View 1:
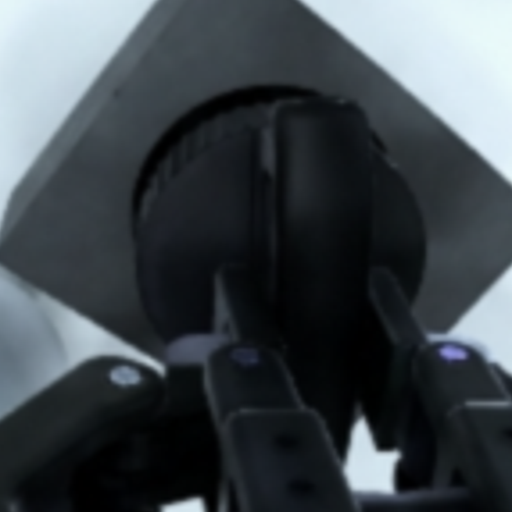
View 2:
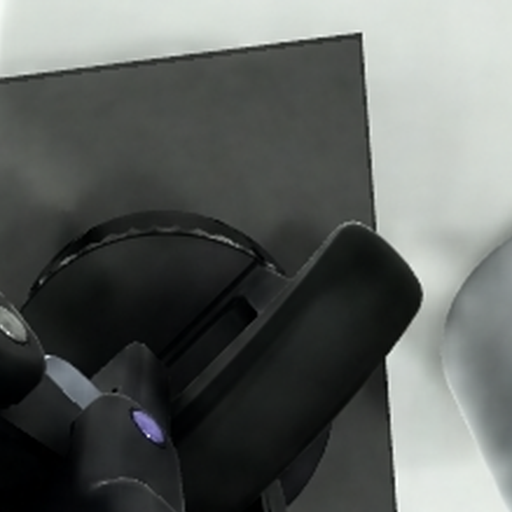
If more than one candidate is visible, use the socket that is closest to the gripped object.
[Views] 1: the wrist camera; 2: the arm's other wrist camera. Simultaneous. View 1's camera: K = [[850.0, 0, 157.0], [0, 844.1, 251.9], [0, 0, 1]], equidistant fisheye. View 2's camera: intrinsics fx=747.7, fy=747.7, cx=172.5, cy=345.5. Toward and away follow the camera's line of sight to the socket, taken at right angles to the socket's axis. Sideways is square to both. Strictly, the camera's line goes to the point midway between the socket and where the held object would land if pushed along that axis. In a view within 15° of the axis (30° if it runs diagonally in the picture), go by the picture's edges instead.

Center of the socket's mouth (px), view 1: [267, 216]
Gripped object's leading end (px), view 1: [272, 230]
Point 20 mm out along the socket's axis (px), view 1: [279, 248]
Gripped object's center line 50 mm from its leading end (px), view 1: [304, 325]
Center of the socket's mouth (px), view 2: [163, 361]
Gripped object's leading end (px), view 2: [164, 374]
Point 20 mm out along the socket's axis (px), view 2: [165, 380]
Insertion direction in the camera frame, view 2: [-0.03, -0.19, 0.98]
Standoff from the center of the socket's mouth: 11 mm
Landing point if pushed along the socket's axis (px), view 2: [163, 365]
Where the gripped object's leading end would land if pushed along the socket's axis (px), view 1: [265, 214]
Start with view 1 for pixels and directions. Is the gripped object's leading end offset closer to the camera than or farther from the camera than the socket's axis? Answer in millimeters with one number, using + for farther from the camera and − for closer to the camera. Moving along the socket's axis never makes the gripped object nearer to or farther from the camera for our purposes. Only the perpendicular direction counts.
-1
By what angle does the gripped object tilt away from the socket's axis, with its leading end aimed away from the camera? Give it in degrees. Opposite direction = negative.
2.4
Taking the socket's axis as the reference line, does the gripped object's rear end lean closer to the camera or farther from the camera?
Closer
